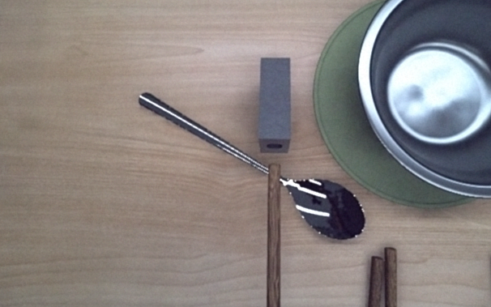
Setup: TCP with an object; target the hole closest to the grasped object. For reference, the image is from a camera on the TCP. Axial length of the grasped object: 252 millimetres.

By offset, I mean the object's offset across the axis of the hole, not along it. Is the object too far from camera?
Yes
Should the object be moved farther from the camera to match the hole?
No
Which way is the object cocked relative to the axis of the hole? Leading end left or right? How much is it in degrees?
Left, 0.3°
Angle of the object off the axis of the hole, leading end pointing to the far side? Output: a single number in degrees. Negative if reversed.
6.4
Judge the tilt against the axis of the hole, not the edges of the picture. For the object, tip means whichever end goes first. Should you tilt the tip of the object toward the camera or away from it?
toward
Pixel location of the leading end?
(274, 164)
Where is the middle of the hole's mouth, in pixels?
(274, 146)
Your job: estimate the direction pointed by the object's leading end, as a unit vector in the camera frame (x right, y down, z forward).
[0.02, -0.89, 0.45]
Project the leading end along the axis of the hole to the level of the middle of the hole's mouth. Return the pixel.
(274, 147)
